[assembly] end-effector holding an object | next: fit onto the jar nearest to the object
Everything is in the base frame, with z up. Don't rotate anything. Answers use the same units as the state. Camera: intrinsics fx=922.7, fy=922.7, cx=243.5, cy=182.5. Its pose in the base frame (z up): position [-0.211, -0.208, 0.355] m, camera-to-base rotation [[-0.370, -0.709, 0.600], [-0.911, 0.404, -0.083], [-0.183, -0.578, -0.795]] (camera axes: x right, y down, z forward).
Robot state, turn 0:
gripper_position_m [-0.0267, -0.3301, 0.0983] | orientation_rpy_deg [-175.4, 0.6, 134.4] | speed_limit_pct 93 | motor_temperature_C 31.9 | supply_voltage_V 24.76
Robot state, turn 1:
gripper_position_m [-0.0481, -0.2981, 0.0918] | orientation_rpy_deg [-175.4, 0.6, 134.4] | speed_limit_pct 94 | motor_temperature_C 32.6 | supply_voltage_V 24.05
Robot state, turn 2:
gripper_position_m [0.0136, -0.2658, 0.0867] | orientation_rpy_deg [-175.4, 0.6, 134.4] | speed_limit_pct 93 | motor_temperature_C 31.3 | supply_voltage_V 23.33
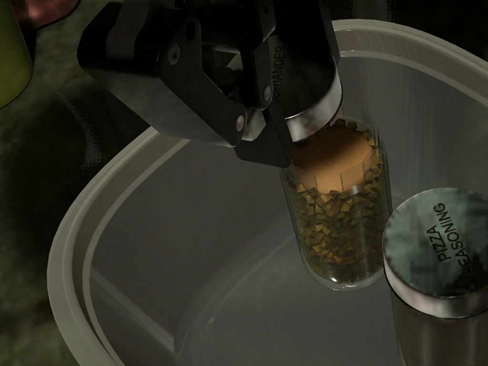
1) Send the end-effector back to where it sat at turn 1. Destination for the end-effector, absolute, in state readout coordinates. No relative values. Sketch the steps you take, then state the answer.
Now at [0.0136, -0.2658, 0.0867]
Move by [-0.0617, -0.0323, 0.0051]
x: 0.0136 - 0.0617 = -0.0481
y: -0.2658 - 0.0323 = -0.2981
z: 0.0867 + 0.0051 = 0.0918
Final answer: [-0.0481, -0.2981, 0.0918]
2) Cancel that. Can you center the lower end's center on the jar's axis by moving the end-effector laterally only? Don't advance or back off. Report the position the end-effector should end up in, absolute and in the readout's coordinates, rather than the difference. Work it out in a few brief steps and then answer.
Now at [0.0136, -0.2658, 0.0867]
Move by [-0.0203, -0.0080, 0.0000]
x: 0.0136 - 0.0203 = -0.0067
y: -0.2658 - 0.0080 = -0.2738
z: 0.0867 + 0.0000 = 0.0867
Final answer: [-0.0067, -0.2738, 0.0867]
